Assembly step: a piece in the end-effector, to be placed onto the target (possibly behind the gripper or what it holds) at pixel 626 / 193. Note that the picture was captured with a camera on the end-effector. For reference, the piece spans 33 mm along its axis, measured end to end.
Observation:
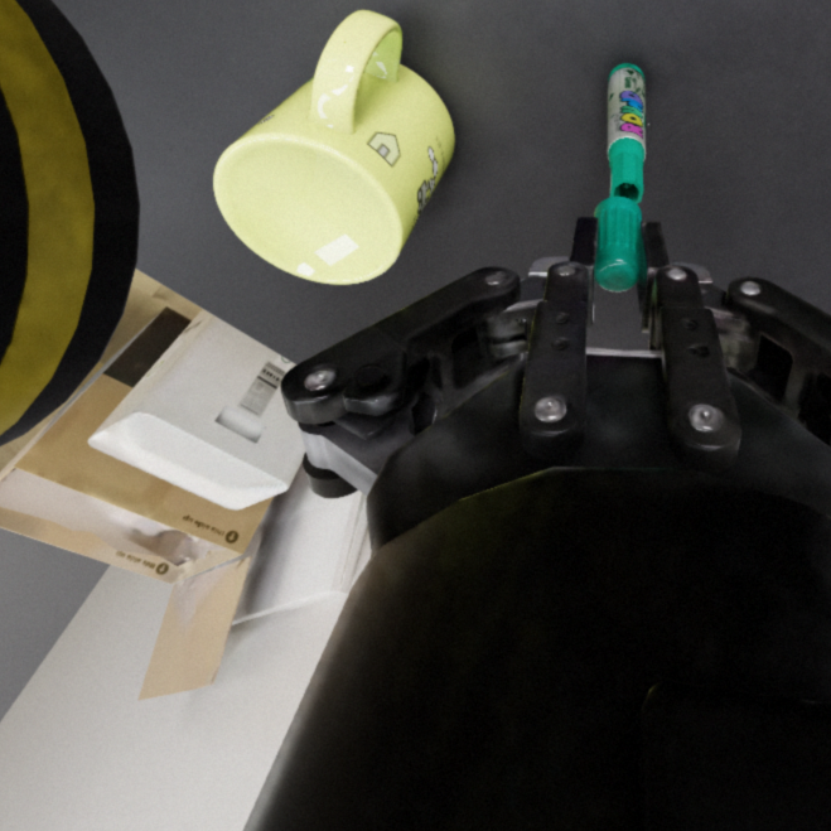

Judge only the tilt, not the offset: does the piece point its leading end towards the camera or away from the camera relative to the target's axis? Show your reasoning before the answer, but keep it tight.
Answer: If it were straight, the piece would be seen about 35° from end-on
It's seen about 37° from end-on
Its rear end leans 37 - 35 = 2° away from the camera, so its leading end points towards the camera
Final answer: towards
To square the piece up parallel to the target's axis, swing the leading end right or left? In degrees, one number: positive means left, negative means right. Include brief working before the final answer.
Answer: Leading end at (617, 215)
30 mm back along its center line: (616, 272)
If it were straight, that would be at (616, 270)
The difference has a component of 0.0 px left
At about 3.16 px/mm, that's 0.0 / 3.16 = 0.0 mm
Its rear end leans asin(0.0 / 30) = 0° that way
Final answer: 0
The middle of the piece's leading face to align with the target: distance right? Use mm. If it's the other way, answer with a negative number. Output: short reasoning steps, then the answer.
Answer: Leading end at (617, 215), target at (626, 193)
Gap along the axis ≈ 13.7 mm
Pushed straight on, it lands at (617, 195)
Its miss has a component of 8.7 px left
Scale that way ≈ 2.63 px/mm
Offset = 8.7 / 2.63 = 3.3 mm
Final answer: 3.3
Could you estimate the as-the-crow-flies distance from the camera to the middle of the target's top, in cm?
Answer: 20.1 cm
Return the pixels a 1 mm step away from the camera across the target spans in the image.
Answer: 2.2
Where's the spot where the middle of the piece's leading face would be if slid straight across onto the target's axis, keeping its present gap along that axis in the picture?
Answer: (626, 214)
